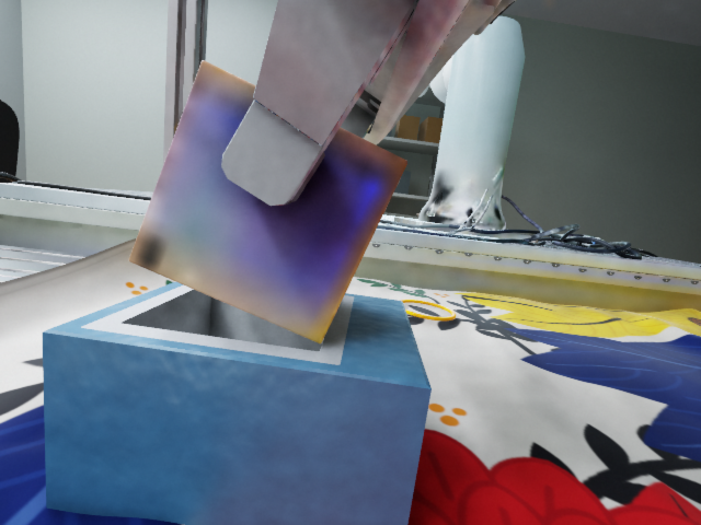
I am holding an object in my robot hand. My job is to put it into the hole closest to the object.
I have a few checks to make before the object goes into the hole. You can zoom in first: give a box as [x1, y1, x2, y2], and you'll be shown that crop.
[50, 0, 430, 380]
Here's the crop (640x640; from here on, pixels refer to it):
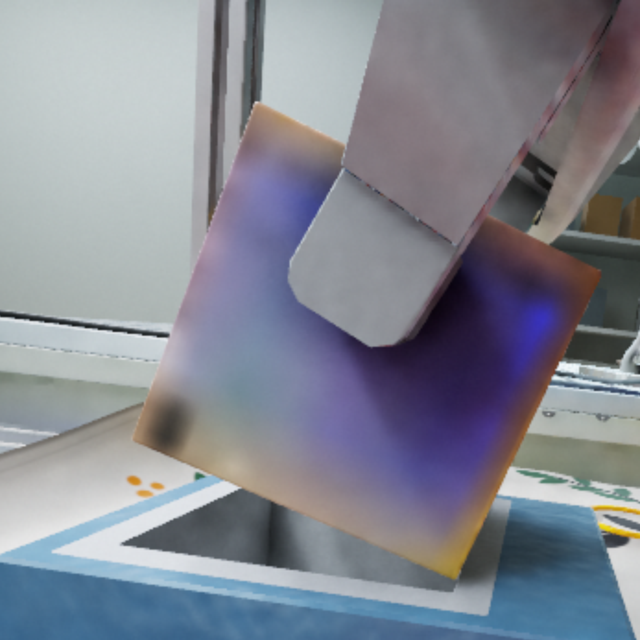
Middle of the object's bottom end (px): [342, 474]
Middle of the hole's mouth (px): [341, 519]
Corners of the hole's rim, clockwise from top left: [116, 544], [272, 473], [486, 503], [452, 593]
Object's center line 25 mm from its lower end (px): [387, 370]
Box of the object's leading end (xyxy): [129, 403, 470, 581]
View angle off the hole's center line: 72°
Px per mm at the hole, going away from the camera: 1.4
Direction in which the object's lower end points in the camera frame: [-0.42, 0.89, 0.15]
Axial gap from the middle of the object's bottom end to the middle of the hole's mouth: 10.6 mm
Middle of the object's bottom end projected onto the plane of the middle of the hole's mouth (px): [338, 520]
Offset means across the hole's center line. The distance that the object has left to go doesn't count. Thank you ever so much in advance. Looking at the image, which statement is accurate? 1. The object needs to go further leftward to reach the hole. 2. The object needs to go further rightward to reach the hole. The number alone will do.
2
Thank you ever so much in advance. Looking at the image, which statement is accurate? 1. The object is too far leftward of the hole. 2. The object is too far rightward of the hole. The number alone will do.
1
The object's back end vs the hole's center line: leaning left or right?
Right
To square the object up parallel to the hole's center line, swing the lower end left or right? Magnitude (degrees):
Right, 17°
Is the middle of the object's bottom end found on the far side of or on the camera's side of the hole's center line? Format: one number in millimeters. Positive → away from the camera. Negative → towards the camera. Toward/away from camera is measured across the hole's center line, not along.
-0.9
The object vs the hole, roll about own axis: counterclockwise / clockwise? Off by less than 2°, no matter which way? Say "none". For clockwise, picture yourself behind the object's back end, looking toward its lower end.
Counterclockwise
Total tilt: 18°
